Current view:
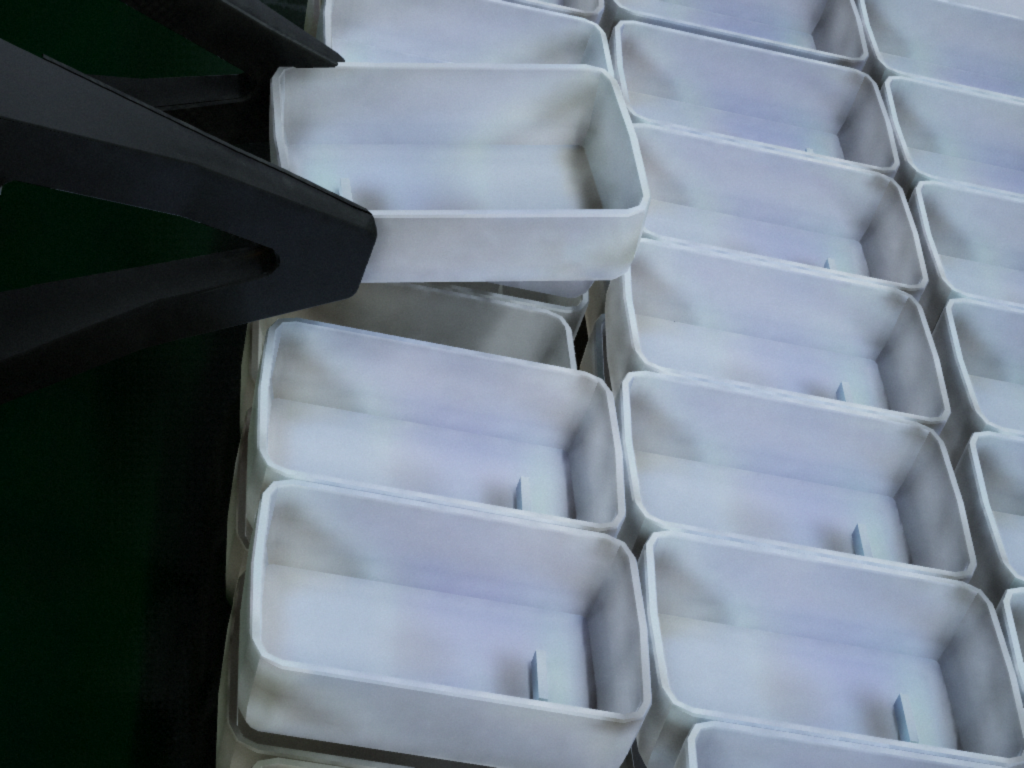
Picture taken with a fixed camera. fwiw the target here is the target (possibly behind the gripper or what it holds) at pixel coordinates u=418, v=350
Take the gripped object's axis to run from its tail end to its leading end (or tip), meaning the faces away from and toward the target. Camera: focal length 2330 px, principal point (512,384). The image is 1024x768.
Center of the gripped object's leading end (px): (447,218)
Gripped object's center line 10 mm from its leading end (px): (453,172)
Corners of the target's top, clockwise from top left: (256,251), (574,313), (587,453), (244,391)
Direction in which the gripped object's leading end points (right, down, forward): [-0.12, 0.70, 0.70]
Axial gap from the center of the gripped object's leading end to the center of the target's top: 32 mm
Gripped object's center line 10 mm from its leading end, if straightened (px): (461,169)
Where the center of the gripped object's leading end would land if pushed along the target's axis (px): (403,361)
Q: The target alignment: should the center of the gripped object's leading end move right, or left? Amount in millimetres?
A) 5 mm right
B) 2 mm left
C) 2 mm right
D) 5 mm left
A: C
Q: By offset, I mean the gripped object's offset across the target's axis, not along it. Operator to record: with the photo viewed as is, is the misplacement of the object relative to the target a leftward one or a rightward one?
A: Leftward
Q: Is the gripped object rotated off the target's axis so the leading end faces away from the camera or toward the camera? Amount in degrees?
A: Away, 7 deg
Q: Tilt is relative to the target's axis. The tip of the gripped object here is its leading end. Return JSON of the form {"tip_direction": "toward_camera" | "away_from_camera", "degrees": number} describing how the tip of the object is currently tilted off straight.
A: {"tip_direction": "away_from_camera", "degrees": 7}
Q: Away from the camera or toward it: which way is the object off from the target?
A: toward
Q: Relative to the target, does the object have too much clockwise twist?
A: No.
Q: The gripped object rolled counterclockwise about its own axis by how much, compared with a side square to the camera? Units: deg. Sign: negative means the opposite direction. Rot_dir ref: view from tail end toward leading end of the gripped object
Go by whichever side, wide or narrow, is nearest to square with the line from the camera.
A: 13
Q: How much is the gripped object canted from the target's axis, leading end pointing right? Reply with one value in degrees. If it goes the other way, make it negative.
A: 7
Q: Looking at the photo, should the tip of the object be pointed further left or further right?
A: It should be pointed further left.
